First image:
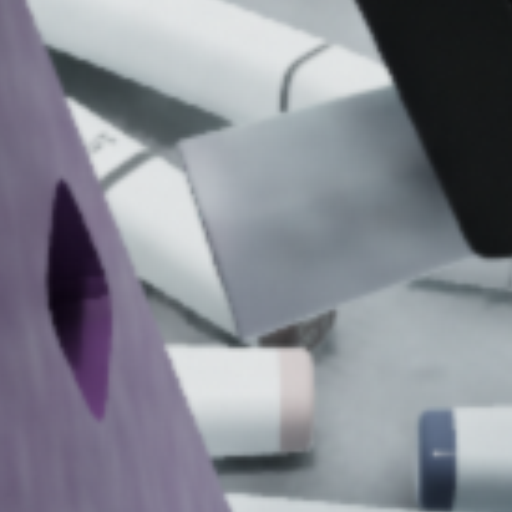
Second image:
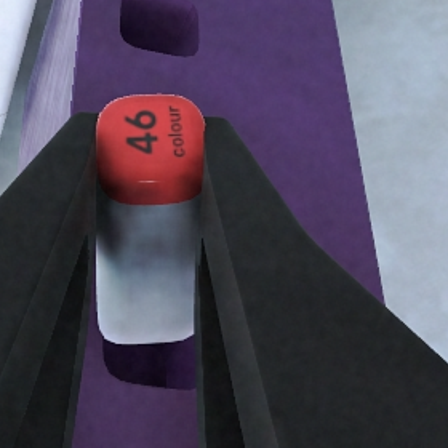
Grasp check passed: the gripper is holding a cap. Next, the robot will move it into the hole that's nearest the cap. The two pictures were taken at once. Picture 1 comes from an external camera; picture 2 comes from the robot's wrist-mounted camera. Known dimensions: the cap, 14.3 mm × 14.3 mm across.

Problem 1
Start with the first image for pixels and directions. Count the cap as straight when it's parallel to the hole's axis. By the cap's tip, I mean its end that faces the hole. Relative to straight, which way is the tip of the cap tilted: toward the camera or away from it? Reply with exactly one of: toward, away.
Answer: toward
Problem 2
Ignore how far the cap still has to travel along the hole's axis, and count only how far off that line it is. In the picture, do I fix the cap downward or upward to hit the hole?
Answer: Fix it downward in the picture.
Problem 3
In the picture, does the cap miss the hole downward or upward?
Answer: It misses upward in the picture.
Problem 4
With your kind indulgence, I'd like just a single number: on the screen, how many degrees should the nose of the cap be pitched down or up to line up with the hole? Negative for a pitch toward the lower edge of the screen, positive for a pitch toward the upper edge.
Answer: +9°
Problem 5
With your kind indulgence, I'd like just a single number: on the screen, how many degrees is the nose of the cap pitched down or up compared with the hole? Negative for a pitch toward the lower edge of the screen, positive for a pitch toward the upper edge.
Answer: -9°
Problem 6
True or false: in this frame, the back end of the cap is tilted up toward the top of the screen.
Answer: True
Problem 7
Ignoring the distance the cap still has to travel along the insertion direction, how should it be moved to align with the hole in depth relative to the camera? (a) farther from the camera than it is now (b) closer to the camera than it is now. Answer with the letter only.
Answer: b
